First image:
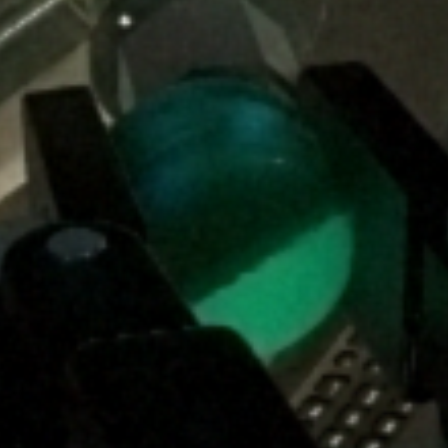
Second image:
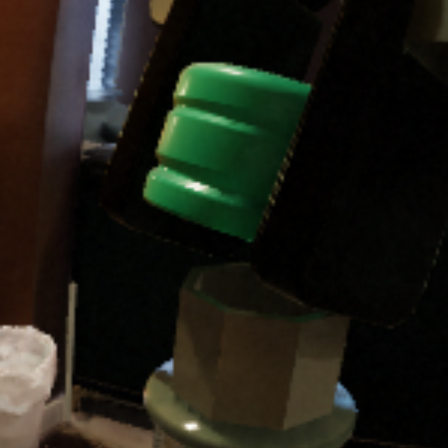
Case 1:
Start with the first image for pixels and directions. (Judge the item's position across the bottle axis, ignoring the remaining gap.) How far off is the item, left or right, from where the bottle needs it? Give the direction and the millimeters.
4 mm left
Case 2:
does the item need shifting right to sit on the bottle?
yes
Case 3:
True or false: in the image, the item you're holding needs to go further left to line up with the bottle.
False
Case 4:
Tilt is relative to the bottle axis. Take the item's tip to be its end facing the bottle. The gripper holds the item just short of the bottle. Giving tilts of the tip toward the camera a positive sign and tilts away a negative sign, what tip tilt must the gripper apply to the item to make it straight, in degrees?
+12°
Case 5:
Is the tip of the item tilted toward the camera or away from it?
away
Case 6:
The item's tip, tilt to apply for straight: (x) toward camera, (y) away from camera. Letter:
x
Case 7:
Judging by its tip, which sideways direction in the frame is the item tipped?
Left
